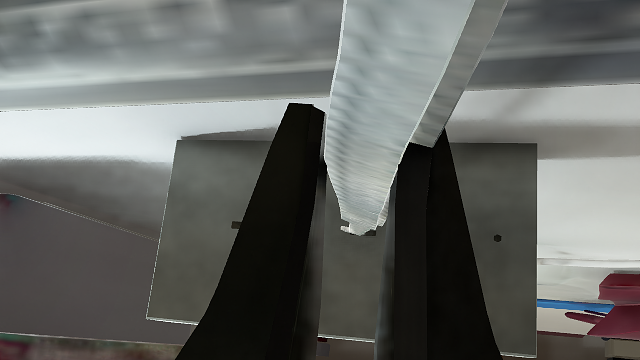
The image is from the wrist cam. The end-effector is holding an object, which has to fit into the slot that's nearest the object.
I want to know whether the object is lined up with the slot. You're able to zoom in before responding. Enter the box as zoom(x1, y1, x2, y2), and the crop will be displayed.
zoom(290, 140, 410, 260)
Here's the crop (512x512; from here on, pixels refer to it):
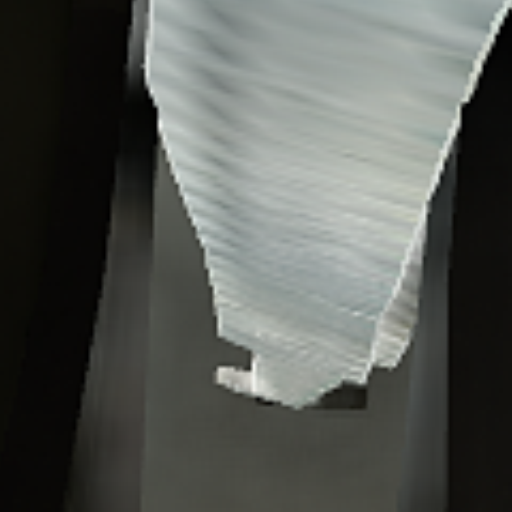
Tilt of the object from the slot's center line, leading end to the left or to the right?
Left
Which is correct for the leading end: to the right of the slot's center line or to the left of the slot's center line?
Left
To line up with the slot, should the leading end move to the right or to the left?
Right
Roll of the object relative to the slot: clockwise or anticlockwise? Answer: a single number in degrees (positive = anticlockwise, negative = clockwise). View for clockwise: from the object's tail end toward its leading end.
-12
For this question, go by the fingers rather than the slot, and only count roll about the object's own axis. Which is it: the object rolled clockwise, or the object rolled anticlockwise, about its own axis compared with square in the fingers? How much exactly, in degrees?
12° clockwise
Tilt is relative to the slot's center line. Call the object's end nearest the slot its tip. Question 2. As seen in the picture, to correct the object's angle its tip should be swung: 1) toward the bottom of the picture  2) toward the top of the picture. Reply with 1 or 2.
1
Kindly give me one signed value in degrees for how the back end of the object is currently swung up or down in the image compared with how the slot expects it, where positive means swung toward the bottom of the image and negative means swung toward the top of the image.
+7°
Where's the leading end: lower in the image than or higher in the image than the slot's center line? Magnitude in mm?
1.2 mm lower
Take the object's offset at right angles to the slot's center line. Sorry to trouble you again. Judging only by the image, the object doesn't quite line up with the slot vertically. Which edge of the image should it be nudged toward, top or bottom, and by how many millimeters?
Top, 1.2 mm
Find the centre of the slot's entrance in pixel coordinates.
(312, 390)
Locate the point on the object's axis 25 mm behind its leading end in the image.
(268, 351)
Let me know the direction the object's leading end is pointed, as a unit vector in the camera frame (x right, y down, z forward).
[0.04, 0.18, 0.98]
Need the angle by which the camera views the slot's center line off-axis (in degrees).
16
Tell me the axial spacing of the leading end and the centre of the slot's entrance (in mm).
6.3
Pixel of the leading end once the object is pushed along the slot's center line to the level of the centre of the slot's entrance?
(278, 407)
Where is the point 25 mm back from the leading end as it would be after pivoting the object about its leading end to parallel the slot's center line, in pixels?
(182, 309)
